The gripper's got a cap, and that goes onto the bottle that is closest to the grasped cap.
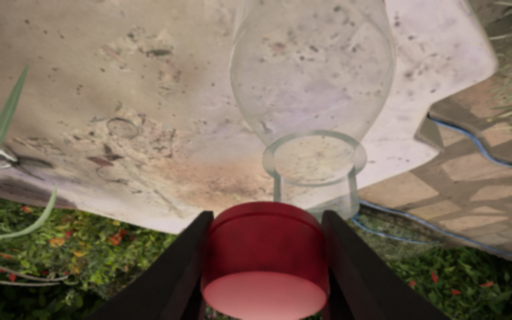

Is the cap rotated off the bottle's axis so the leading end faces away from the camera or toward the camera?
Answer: away

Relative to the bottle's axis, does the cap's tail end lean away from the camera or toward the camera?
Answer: toward

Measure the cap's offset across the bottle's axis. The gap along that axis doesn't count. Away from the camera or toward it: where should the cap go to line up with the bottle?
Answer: Away from it

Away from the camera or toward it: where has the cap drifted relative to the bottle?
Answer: Toward it

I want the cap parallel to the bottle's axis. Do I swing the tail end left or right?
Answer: left

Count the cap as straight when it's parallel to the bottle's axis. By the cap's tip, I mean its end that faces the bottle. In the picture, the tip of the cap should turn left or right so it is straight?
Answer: right

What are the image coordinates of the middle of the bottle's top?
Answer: (315,209)

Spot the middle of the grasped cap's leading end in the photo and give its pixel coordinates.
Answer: (266,236)

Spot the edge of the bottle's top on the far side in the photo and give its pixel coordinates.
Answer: (312,224)

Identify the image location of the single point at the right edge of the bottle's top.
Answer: (359,210)

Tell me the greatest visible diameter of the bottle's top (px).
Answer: 87 px

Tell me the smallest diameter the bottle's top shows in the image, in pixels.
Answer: 34 px

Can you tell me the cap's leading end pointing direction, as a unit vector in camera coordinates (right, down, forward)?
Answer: [0.05, -0.70, 0.72]

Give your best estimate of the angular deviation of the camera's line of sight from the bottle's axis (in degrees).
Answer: 67 degrees

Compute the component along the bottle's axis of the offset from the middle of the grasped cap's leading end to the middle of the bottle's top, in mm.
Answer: 9.0 mm

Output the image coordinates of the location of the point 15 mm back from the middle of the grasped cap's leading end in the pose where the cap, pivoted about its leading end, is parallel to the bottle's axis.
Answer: (263,293)

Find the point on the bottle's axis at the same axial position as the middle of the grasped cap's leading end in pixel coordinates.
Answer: (316,239)
